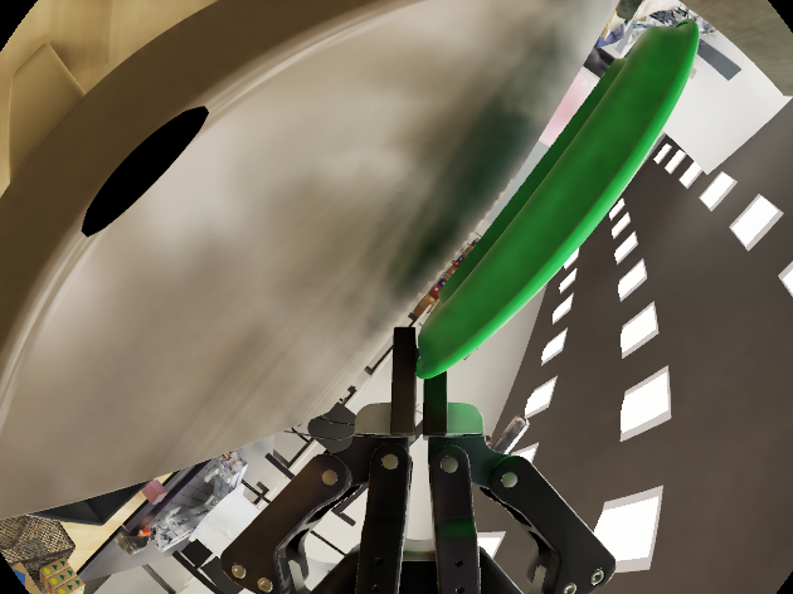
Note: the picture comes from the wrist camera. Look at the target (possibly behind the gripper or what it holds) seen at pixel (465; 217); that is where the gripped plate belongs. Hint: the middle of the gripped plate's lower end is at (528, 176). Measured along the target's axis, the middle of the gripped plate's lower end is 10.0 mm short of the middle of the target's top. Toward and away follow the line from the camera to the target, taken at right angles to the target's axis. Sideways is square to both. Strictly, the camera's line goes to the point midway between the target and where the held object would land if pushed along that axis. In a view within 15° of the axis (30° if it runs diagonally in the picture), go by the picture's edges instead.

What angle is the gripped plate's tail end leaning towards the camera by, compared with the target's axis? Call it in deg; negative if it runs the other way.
-2
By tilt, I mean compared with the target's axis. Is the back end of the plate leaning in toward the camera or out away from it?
away
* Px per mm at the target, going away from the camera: 0.4
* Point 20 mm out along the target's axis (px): (506, 248)
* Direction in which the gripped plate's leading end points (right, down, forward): [-0.78, -0.62, 0.07]
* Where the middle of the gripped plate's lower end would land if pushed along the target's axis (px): (507, 161)
